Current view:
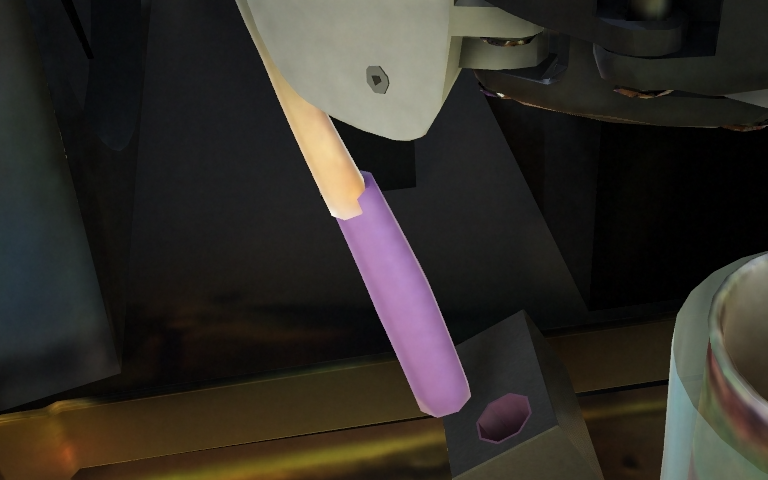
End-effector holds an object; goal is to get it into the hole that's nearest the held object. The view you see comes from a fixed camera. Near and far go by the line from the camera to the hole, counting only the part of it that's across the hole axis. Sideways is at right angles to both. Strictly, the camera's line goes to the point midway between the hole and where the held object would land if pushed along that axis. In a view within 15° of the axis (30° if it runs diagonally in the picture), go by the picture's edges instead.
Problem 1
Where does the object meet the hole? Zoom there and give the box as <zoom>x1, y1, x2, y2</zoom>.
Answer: <zoom>290, 130, 640, 480</zoom>
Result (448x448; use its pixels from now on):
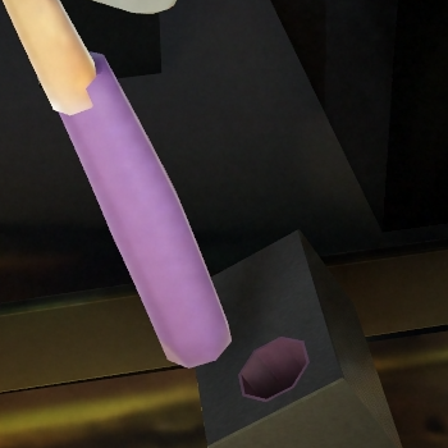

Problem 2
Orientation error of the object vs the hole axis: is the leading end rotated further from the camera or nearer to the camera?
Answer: further

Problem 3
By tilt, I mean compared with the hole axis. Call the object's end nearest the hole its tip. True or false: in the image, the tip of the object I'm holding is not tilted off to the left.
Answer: False

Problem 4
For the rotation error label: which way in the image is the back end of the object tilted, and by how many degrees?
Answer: Right, 13.0°

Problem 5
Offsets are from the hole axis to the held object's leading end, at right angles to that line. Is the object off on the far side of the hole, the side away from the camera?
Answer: Yes

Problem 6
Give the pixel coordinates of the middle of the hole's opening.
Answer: (273, 368)

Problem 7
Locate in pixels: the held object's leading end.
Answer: (197, 341)

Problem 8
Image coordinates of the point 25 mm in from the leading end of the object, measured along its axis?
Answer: (157, 241)

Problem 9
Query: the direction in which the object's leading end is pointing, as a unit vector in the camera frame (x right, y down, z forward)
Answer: [0.31, 0.76, 0.57]

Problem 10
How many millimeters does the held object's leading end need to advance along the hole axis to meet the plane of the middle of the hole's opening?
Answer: 12.1 mm

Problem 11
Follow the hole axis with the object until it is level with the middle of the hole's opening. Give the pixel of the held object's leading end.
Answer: (231, 382)
